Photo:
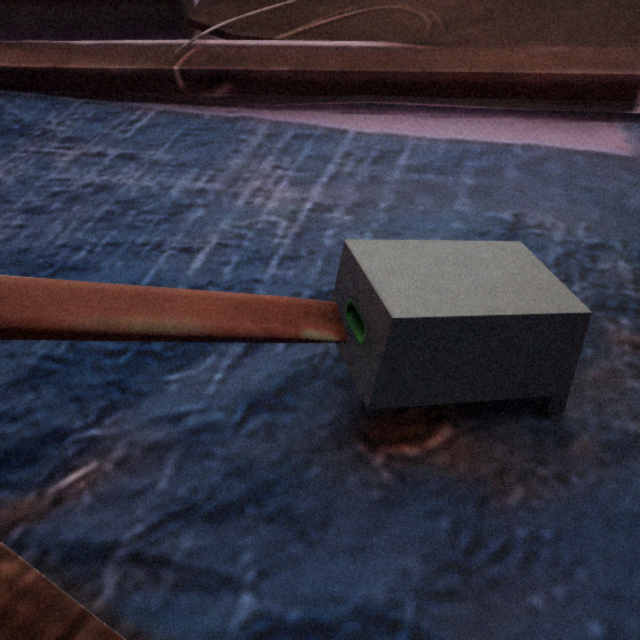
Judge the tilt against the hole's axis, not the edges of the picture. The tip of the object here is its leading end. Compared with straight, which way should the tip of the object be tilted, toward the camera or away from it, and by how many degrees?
Toward the camera, 16°

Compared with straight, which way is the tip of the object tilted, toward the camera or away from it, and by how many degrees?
Away from the camera, 16°

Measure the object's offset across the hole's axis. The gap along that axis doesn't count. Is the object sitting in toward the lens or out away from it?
in

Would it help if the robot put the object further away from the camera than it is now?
Yes

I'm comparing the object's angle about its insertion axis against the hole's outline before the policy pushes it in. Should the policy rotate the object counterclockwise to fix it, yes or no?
Yes.

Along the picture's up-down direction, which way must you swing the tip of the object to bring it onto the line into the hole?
Upward
